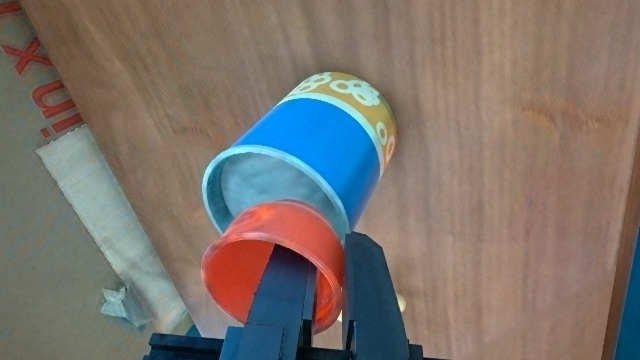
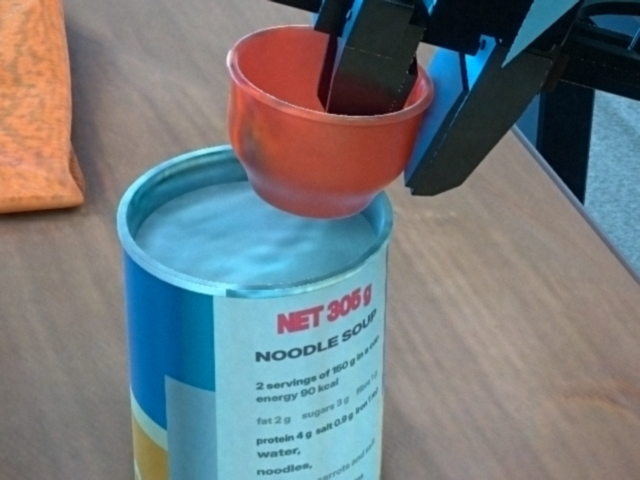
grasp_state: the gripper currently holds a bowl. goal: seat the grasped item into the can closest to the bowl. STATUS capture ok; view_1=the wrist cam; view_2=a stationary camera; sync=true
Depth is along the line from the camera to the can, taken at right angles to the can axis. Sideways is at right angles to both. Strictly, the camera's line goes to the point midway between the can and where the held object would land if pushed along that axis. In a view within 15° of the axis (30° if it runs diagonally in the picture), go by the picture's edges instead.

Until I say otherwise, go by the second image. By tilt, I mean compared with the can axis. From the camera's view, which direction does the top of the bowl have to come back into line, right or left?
Left
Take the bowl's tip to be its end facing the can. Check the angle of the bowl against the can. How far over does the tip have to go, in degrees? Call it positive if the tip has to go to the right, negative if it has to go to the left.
+9°
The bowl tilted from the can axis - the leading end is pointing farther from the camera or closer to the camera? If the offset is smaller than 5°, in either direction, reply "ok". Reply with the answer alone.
ok
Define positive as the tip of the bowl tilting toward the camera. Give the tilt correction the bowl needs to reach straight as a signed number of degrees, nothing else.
-2
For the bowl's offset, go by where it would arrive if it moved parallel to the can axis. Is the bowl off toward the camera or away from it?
away
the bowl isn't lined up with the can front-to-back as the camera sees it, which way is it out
back, away from the camera
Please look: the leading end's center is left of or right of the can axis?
Right
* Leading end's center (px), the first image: (296, 227)
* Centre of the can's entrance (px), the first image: (271, 218)
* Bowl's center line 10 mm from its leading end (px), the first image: (289, 245)
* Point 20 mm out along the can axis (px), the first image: (245, 252)
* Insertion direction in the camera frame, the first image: [0.38, -0.54, 0.75]
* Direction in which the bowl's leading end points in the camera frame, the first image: [0.24, -0.55, 0.80]
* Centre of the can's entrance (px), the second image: (255, 211)
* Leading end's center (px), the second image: (309, 192)
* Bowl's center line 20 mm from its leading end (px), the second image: (323, 116)
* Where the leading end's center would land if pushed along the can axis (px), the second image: (309, 204)
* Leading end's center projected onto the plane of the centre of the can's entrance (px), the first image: (300, 222)
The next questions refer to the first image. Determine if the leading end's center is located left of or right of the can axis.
Right
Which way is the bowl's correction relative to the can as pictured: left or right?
Left
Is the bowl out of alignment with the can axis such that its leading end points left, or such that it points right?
Left
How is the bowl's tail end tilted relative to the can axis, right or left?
Right
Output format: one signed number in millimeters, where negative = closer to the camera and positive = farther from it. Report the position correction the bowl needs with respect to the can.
8.3
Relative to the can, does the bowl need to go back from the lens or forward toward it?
Back from the lens, 8.3 mm.
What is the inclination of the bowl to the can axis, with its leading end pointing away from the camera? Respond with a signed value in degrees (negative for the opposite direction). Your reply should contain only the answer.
5
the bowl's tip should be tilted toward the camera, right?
yes
